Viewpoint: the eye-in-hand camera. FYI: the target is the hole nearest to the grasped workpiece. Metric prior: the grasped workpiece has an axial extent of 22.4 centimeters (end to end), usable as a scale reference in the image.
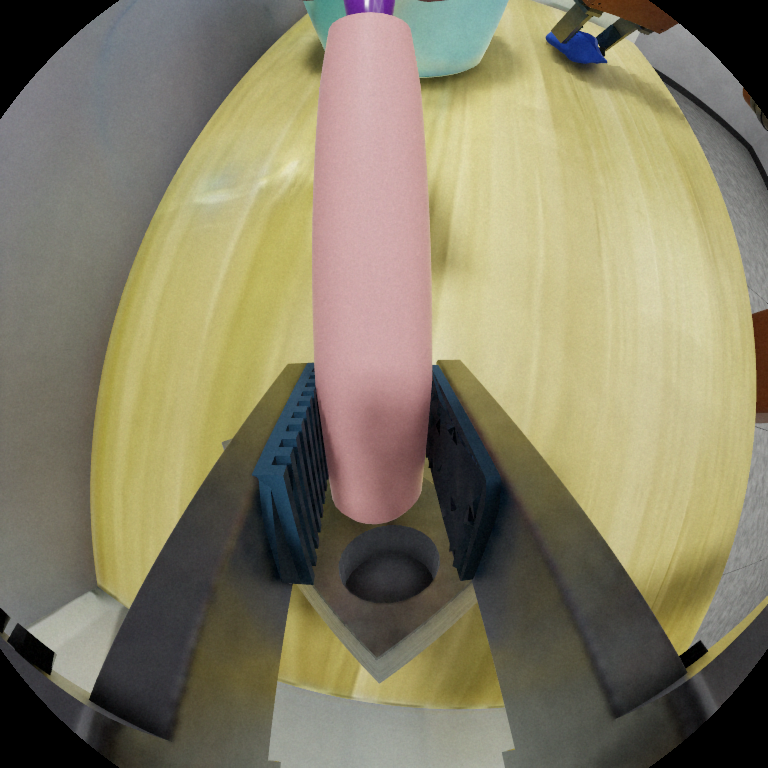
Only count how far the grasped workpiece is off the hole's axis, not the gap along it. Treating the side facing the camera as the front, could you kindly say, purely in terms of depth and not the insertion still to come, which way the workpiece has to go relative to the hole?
Toward the front
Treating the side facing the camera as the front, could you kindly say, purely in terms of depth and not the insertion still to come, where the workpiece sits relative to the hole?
Behind it
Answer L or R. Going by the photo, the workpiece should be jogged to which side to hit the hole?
R
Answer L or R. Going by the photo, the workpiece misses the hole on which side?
L
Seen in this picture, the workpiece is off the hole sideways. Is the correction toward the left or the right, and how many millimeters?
Toward the right, 3 mm
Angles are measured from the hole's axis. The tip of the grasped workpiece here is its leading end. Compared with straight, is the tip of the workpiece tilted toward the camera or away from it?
The tip is tilted 3.1° away from the camera.
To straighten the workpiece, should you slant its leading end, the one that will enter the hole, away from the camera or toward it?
toward
